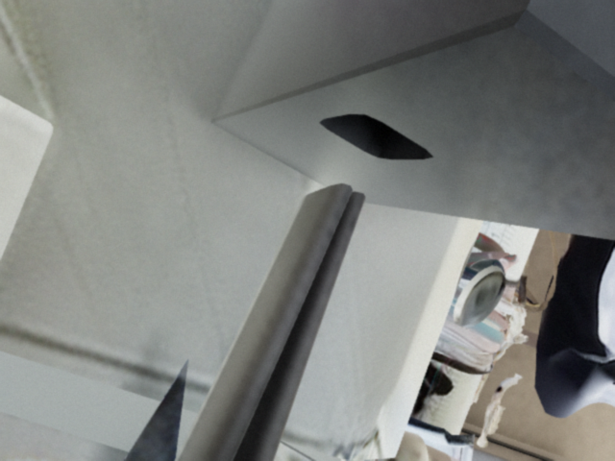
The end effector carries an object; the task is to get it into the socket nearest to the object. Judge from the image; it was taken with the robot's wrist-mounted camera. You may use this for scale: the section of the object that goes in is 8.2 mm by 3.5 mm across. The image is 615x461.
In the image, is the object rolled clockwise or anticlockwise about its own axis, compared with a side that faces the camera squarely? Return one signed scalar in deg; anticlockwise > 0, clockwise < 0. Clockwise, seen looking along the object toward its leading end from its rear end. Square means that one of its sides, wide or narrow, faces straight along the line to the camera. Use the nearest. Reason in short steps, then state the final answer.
Across its leading end, its midline runs from (318, 189) to (345, 205)
Square to the camera, that would run from (316, 191) to (347, 204)
So it's rolled about 21° clockwise
=> -21
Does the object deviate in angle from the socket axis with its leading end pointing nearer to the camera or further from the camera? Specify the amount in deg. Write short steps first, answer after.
If it were straight, the object would be seen about 83° from end-on
It's seen about 70° from end-on
Its rear end leans 83 - 70 = 13° nearer to the camera, so its leading end points further from the camera
=> further, 13°
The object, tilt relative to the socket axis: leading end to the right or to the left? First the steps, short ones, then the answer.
Leading end at (332, 197)
10 mm back along its center line: (283, 314)
If it were straight, that would be at (275, 311)
The difference has a component of 8.6 px to the right
At about 13.08 px/mm, that's 8.6 / 13.08 = 0.7 mm
Its rear end leans asin(0.7 / 10) = 4° that way, so its leading end points to the left
=> left
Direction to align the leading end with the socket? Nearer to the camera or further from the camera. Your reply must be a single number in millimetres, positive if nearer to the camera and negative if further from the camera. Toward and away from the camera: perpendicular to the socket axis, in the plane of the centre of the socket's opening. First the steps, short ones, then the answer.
Leading end at (332, 197), socket at (372, 138)
Gap along the axis ≈ 7.6 mm
Pushed straight in, it lands at (374, 113)
Its miss has a component of 23.6 px nearer to the camera
Scale that way ≈ 2.87 px/mm
Offset = 23.6 / 2.87 = 8.2 mm
=> -8.2
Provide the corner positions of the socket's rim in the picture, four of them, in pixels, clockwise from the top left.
(312, 120), (364, 111), (442, 159), (378, 159)
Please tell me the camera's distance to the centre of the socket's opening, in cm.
6.0 cm
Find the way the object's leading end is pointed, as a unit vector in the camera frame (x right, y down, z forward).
[0.37, -0.88, 0.28]
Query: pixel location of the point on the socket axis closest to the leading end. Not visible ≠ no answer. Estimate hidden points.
(336, 211)
